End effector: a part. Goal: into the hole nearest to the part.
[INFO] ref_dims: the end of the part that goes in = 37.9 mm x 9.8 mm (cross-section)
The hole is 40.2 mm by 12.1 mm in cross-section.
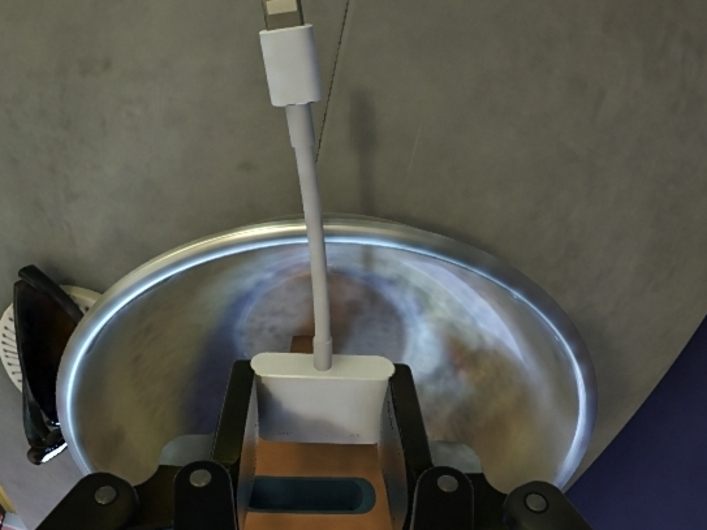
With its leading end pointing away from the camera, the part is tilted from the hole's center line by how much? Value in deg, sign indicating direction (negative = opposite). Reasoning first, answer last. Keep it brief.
Leading end at (319, 432)
50 mm back along its center line: (326, 295)
If it were straight, that would be at (323, 292)
The difference has a component of 2.7 px nearer to the camera
At about 2.49 px/mm, that's 2.7 / 2.49 = 1.1 mm
Its tail end leans asin(1.1 / 50) = 1° that way, so its leading end points further from the camera
=> 1
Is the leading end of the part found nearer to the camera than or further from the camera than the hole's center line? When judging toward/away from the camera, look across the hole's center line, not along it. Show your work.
Leading end at (319, 432), hole at (302, 494)
Gap along the axis ≈ 27.4 mm
Pushed straight in, it lands at (317, 482)
Its miss has a component of 12.2 px further from the camera
Scale that way ≈ 2.47 px/mm
Offset = 12.2 / 2.47 = 4.9 mm
=> Further
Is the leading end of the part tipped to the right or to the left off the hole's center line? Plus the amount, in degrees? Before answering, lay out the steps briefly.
Leading end at (319, 432)
50 mm back along its center line: (326, 295)
If it were straight, that would be at (323, 292)
The difference has a component of 3.0 px to the right
At about 4.42 px/mm, that's 3.0 / 4.42 = 0.7 mm
Its tail end leans asin(0.7 / 50) = 1° that way, so its leading end points to the left
=> Left, 1°
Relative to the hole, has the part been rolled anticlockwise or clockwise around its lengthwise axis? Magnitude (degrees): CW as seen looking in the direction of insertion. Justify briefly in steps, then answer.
Across its leading end, its midline runs from (255, 430) to (382, 434)
Matched to the hole, that would run from (255, 431) to (382, 433)
So it's rolled about 1° clockwise
=> Clockwise, 1°
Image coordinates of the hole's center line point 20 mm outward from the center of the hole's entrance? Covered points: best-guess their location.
(302, 460)
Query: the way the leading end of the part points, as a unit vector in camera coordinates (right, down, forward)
[-0.01, 0.75, 0.66]
